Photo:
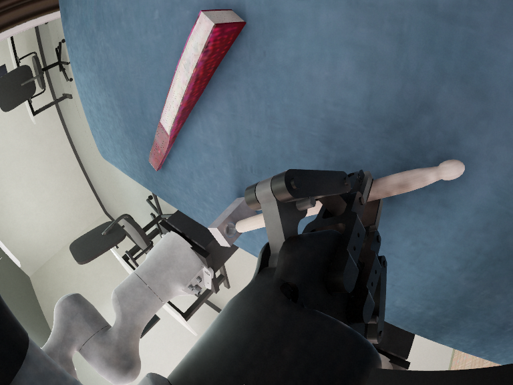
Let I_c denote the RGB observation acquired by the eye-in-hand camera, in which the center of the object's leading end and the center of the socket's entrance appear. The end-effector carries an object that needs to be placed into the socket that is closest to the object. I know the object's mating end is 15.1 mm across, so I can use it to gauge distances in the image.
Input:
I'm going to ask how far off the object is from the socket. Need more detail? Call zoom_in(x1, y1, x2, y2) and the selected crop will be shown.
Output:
zoom_in(190, 170, 290, 270)
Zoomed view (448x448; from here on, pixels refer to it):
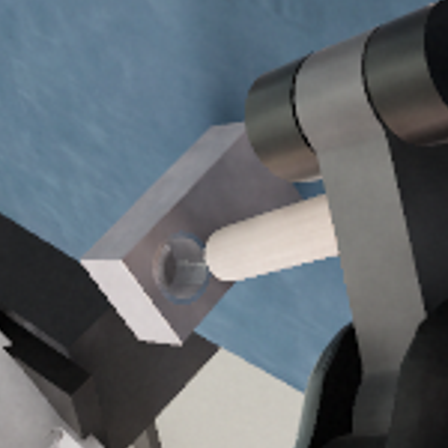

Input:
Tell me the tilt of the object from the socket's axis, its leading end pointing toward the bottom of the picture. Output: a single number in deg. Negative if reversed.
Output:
8

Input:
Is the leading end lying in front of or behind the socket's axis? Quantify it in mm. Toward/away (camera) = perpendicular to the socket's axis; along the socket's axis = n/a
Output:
Behind, 5.2 mm

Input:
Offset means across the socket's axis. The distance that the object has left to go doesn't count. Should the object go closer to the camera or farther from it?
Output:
Closer

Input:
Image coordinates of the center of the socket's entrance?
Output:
[182, 268]

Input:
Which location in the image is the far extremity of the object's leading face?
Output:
[243, 256]

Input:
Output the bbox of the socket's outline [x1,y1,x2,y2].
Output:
[158, 237, 206, 298]

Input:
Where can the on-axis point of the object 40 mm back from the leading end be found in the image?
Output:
[319, 232]

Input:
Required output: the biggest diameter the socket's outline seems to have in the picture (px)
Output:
61 px

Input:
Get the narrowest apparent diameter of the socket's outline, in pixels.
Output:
49 px

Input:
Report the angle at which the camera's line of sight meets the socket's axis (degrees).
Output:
37°

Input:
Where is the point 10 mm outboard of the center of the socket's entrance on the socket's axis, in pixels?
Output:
[205, 268]

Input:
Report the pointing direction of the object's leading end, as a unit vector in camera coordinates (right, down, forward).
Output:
[-0.64, 0.25, 0.73]

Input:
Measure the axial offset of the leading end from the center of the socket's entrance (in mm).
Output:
11.3 mm

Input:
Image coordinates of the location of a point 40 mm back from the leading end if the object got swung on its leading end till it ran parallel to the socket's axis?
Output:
[326, 256]

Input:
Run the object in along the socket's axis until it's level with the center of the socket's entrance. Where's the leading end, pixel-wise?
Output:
[198, 255]
